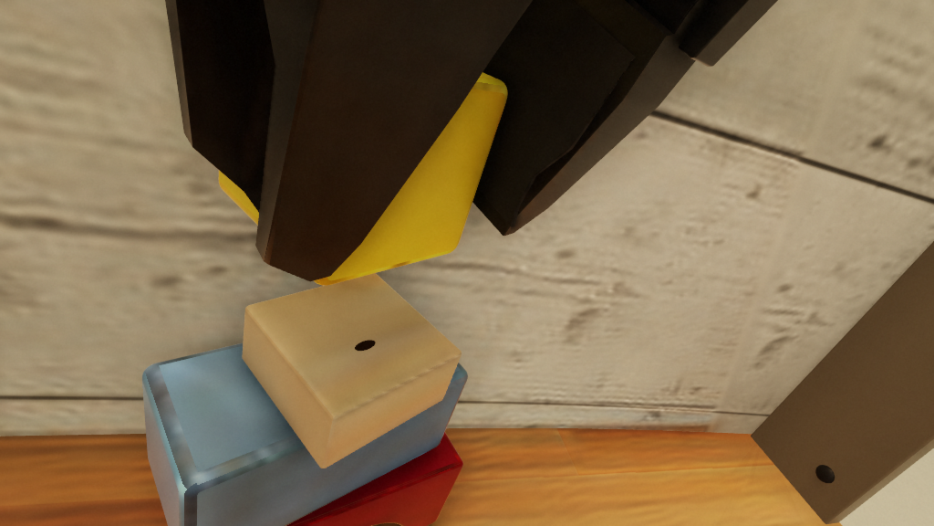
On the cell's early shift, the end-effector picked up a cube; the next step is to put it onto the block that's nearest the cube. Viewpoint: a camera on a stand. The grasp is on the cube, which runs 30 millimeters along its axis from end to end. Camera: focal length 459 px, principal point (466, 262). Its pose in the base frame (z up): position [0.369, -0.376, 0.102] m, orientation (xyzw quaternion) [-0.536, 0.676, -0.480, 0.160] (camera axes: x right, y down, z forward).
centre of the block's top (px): (358, 328)
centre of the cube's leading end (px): (342, 224)
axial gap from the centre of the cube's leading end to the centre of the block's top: 20 mm
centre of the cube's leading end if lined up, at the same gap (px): (380, 240)
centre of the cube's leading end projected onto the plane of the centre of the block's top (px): (325, 314)
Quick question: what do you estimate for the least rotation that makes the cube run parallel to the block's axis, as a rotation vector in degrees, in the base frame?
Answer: [0, -1, 0]
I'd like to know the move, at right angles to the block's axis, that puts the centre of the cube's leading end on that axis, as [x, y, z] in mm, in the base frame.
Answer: [-4.5, -5.6, 0.0]
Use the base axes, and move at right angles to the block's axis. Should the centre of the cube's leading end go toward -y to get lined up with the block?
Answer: yes
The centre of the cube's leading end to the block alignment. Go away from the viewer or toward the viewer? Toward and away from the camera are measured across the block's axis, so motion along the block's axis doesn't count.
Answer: toward
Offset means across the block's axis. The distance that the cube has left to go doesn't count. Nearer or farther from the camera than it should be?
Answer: farther
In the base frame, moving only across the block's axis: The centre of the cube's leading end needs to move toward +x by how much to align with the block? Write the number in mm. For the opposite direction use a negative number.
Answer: -4
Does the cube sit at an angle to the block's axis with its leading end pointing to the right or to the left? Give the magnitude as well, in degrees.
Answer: 0°
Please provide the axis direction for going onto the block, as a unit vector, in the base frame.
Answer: [0.00, 0.00, -1.00]
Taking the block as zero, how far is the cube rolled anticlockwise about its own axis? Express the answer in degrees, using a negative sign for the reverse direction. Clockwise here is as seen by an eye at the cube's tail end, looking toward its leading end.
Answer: 1
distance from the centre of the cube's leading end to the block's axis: 7 mm
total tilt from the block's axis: 1°
